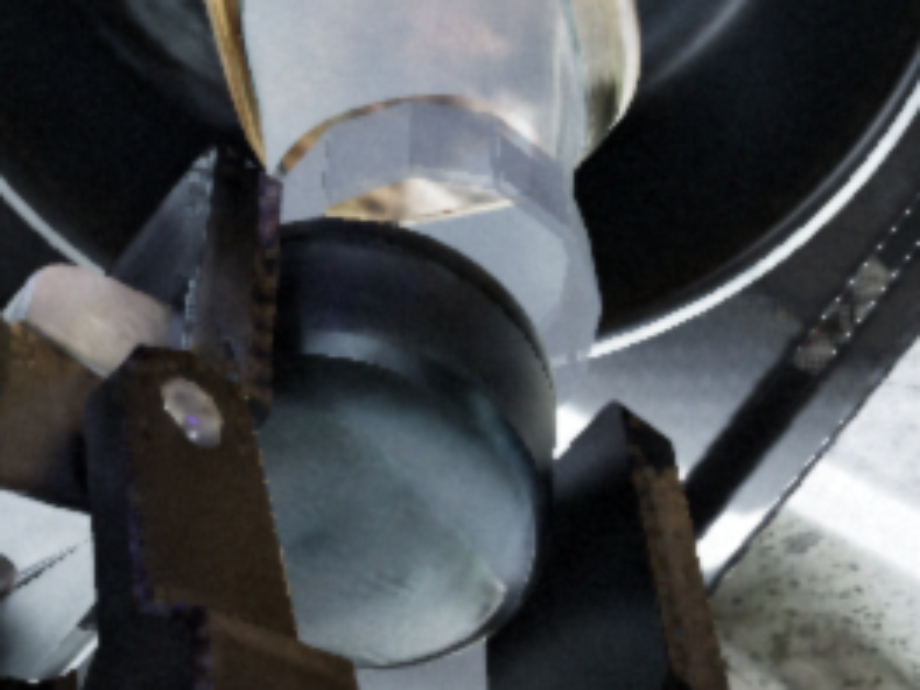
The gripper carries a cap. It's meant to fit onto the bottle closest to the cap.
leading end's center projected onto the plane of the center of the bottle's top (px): [363, 353]
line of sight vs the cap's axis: 40 degrees
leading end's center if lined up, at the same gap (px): [427, 349]
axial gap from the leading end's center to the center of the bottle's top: 5 mm
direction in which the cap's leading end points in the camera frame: [0.08, -0.44, 0.89]
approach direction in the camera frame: [-0.01, -0.35, 0.94]
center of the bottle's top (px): [426, 321]
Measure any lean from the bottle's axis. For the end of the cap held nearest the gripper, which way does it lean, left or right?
left
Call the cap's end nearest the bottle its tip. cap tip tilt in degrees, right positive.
5
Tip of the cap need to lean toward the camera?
No
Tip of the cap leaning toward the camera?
Yes
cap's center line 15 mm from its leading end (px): [342, 490]
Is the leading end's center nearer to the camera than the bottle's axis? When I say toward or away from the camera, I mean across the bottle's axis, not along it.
no
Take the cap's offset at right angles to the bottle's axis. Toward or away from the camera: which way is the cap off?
Away from the camera
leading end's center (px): [362, 381]
